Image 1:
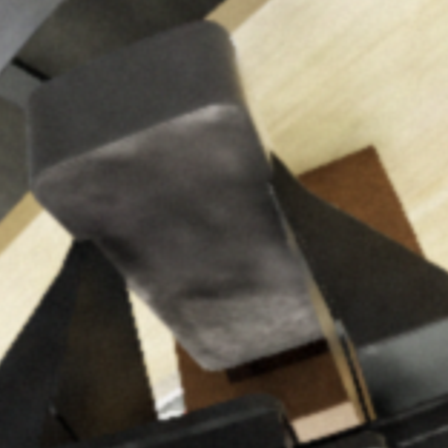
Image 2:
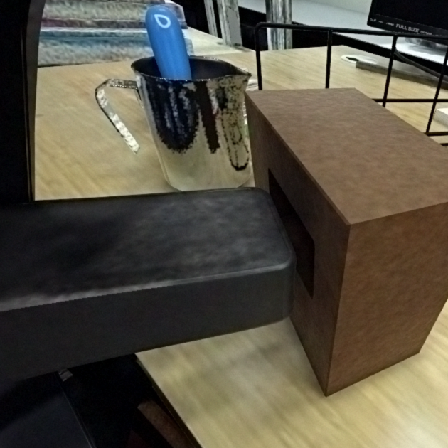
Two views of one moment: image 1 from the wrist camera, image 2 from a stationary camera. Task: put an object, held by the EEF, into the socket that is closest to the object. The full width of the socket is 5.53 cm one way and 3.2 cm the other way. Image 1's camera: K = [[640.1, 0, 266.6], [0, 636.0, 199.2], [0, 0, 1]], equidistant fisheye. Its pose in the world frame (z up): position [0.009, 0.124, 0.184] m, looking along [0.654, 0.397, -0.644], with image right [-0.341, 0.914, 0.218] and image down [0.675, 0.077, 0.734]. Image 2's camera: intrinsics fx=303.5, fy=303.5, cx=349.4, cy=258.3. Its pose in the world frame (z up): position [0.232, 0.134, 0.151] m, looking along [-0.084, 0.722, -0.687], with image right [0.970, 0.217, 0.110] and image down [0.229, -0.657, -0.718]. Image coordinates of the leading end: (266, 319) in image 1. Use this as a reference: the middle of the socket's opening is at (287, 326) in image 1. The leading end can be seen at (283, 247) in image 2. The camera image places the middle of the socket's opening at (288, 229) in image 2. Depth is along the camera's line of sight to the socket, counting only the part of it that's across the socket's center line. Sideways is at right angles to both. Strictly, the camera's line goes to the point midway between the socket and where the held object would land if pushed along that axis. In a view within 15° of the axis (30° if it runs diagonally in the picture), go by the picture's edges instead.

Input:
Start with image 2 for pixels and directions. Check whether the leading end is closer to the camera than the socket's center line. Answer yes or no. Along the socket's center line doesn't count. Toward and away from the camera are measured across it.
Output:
Yes
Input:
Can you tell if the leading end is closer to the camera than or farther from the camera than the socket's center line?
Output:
Closer
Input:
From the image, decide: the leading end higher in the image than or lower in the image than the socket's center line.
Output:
Lower
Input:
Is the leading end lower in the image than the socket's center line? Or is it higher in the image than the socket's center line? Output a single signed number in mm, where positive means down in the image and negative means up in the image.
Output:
6.8
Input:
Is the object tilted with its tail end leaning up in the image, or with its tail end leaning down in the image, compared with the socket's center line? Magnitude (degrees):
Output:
Up, 6 deg
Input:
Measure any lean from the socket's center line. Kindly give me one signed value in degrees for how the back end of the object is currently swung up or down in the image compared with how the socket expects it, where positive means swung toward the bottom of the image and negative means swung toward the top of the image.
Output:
-6°
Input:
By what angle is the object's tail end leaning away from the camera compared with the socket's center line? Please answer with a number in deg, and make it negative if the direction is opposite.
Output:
0
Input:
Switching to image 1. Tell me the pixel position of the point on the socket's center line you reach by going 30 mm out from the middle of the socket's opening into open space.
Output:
(260, 290)
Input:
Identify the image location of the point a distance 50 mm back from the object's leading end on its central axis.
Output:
(226, 258)
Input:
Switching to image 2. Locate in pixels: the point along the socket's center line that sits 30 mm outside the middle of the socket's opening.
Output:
(212, 246)
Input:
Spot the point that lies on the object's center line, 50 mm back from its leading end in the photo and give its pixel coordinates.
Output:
(138, 267)
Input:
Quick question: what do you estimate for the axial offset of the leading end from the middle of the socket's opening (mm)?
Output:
4.6 mm
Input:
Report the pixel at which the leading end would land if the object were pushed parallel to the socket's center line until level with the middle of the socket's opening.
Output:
(293, 245)
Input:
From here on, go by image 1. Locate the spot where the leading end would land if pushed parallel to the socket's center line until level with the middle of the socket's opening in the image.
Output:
(270, 324)
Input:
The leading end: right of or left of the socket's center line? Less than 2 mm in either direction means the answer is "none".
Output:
Left
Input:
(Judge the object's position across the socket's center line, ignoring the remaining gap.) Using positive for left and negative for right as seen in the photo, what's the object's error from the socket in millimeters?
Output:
+4.7 mm
